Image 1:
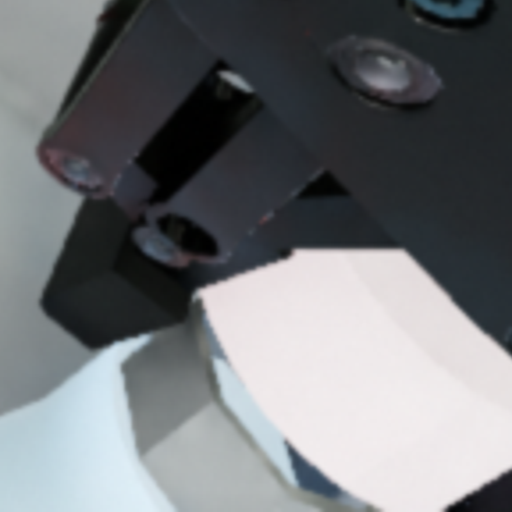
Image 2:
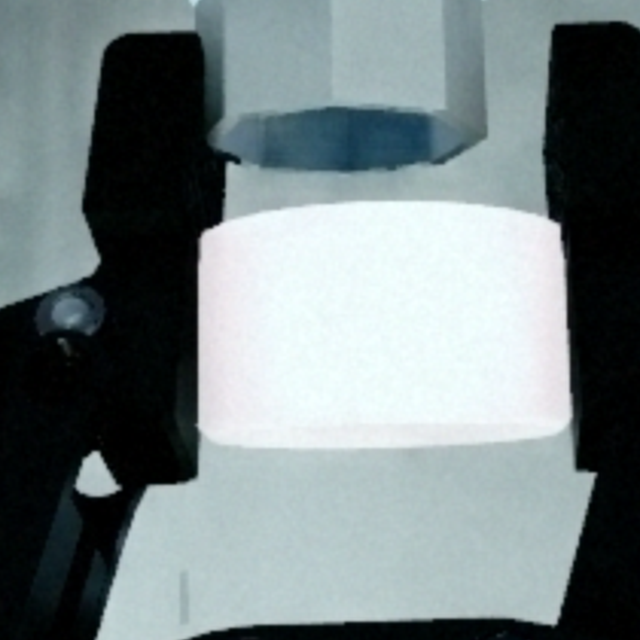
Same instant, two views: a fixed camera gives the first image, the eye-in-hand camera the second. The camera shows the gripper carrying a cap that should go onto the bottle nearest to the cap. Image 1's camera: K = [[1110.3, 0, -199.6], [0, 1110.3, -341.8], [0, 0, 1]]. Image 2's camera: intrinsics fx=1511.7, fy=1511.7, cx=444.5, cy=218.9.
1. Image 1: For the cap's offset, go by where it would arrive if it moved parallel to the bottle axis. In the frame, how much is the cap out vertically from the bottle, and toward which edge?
1.8 mm, toward the top edge
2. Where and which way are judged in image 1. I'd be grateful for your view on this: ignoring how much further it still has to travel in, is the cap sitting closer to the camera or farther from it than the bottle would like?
closer
